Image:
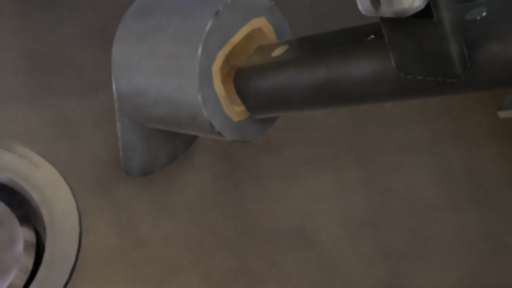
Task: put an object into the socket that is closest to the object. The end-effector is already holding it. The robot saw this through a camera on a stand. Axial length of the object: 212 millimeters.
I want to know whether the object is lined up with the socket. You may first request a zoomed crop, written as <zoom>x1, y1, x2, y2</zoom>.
<zoom>170, 0, 420, 250</zoom>
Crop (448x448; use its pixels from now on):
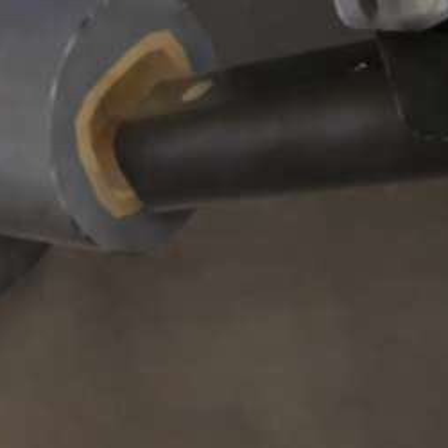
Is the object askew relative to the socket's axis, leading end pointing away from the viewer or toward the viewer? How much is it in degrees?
9 deg away
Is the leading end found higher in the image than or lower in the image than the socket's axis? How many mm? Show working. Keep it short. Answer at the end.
Leading end at (162, 144), socket at (141, 122)
Gap along the axis ≈ 4.6 mm
Pushed straight in, it lands at (144, 142)
Its miss has a component of 19.7 px toward the bottom of the picture
Scale that way ≈ 4.99 px/mm
Offset = 19.7 / 4.99 = 3.9 mm
So: 3.9 mm lower
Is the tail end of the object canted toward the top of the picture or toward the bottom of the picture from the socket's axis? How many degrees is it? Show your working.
Leading end at (162, 144)
50 mm back along its center line: (348, 113)
If it were straight, that would be at (372, 170)
The difference has a component of 53.3 px toward the top of the picture
At about 5.56 px/mm, that's 53.3 / 5.56 = 9.6 mm
Its tail end leans asin(9.6 / 50) = 11° that way, so its leading end points toward the bottom of the picture
So: 11 deg up
